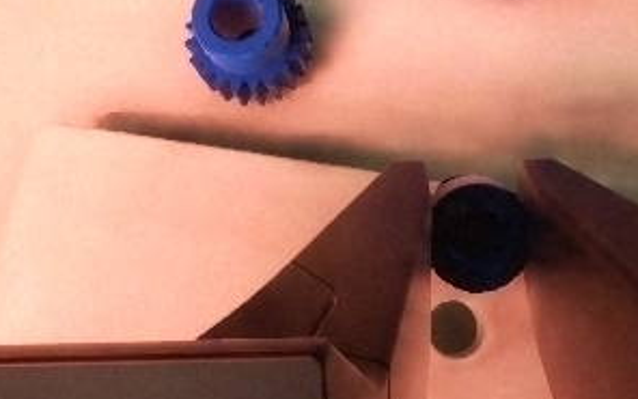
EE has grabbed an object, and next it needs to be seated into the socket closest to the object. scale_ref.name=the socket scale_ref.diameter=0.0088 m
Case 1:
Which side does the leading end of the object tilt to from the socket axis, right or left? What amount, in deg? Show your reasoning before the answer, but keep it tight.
Leading end at (459, 203)
20 mm back along its center line: (472, 226)
If it were straight, that would be at (469, 183)
The difference has a component of 2.4 px right
At about 8.12 px/mm, that's 2.4 / 8.12 = 0.3 mm
Its back end leans asin(0.3 / 20) = 1° that way, so its leading end points left
Answer: left, 1 degree
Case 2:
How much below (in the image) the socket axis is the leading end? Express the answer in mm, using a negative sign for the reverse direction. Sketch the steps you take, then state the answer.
Leading end at (459, 203), socket at (456, 327)
Gap along the axis ≈ 17.0 mm
Pushed straight in, it lands at (452, 216)
Its miss has a component of 111.8 px up in the image
Scale that way ≈ 6.45 px/mm
Offset = 111.8 / 6.45 = 17.3 mm
Answer: -17.3
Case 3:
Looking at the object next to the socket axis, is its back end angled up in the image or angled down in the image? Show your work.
Leading end at (459, 203)
20 mm back along its center line: (472, 226)
If it were straight, that would be at (469, 183)
The difference has a component of 42.7 px down in the image
At about 8.21 px/mm, that's 42.7 / 8.21 = 5.2 mm
Its back end leans asin(5.2 / 20) = 15° that way, so its leading end points up in the image
Answer: down
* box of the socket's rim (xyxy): [428, 298, 484, 357]
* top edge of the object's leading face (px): (459, 174)
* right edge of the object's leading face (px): (487, 203)
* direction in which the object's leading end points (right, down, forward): [-0.02, 0.04, 1.00]
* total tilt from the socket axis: 15 degrees
